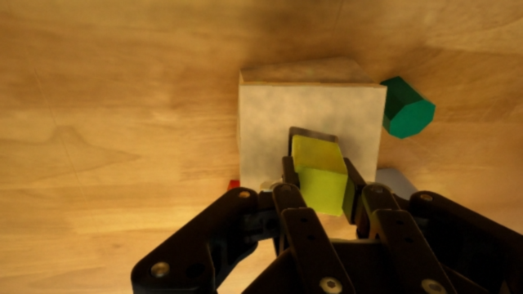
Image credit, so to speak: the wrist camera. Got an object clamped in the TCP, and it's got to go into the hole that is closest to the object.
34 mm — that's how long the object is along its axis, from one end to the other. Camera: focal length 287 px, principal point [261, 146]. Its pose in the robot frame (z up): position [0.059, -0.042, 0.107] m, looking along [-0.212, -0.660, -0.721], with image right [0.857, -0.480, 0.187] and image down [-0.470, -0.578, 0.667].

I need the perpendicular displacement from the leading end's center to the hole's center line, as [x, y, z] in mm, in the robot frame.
[0.0, -0.2, 0.1]
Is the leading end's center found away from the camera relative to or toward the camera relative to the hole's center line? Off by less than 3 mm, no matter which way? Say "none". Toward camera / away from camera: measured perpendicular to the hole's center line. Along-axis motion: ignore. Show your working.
Leading end at [313, 158], hole at [312, 154]
Gap along the axis ≈ 8.3 mm
Pushed straight in, it lands at [312, 154]
Its miss has a component of 0.3 px toward the camera
Scale that way ≈ 1.44 px/mm
Offset = 0.3 / 1.44 = 0.2 mm
=> none
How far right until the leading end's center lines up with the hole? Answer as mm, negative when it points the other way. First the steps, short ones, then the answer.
Leading end at [313, 158], hole at [312, 154]
Gap along the axis ≈ 8.3 mm
Pushed straight in, it lands at [312, 154]
Its miss has a component of 0.1 px left
Scale that way ≈ 1.54 px/mm
Offset = 0.1 / 1.54 = 0.1 mm
=> 0.1
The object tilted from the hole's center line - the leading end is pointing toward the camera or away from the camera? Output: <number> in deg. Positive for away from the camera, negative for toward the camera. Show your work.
If it were straight, the object would be seen about 19° from end-on
It's seen about 33° from end-on
Its back end leans 33 - 19 = 14° away from the camera, so its leading end points toward the camera
=> -14
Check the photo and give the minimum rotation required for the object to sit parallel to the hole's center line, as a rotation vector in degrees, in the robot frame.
[-12, 5, -3]
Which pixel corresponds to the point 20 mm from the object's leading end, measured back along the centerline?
[317, 176]
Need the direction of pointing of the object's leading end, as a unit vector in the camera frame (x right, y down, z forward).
[0.05, -0.50, 0.87]
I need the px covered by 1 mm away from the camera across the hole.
1.4
